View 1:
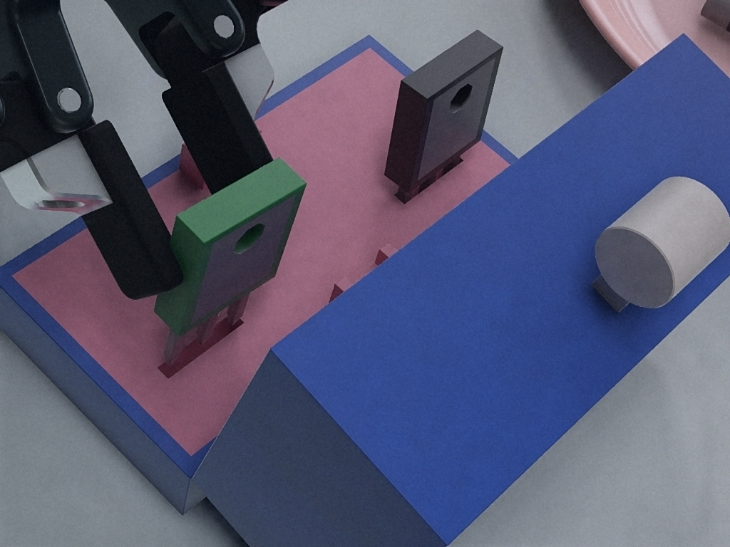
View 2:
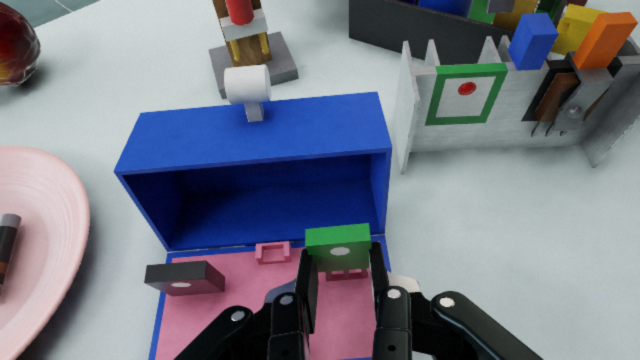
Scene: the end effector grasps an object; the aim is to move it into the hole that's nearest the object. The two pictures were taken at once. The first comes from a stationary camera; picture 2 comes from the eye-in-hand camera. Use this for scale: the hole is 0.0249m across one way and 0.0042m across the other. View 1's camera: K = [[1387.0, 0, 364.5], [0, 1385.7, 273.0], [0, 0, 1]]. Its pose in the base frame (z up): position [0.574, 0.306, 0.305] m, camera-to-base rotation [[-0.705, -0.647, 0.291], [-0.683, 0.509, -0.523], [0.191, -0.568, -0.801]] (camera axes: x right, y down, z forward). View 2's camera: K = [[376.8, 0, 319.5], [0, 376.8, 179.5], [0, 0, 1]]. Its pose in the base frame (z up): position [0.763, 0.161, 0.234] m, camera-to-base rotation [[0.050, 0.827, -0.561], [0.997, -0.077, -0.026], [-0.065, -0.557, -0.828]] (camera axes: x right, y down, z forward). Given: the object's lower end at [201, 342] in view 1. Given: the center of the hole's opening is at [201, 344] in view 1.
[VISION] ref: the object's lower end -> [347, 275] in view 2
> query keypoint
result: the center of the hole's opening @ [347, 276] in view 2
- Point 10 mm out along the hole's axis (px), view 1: [205, 322]
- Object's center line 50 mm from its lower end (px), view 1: [239, 210]
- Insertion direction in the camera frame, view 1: [-0.19, 0.57, 0.80]
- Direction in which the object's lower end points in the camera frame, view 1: [-0.25, 0.60, 0.76]
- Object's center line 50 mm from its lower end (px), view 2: [338, 238]
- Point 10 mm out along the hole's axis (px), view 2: [346, 270]
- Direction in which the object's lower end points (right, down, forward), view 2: [0.15, 0.56, 0.82]
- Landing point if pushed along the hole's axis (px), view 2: [347, 276]
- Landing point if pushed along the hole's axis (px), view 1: [200, 345]
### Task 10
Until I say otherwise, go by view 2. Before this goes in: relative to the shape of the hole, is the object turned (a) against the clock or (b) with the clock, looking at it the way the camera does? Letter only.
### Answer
b
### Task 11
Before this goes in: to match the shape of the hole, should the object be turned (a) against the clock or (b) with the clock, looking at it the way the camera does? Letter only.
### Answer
a
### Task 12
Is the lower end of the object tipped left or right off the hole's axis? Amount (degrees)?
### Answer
Right, 5°
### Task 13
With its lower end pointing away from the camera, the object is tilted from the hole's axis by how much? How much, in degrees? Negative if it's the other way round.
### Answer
0
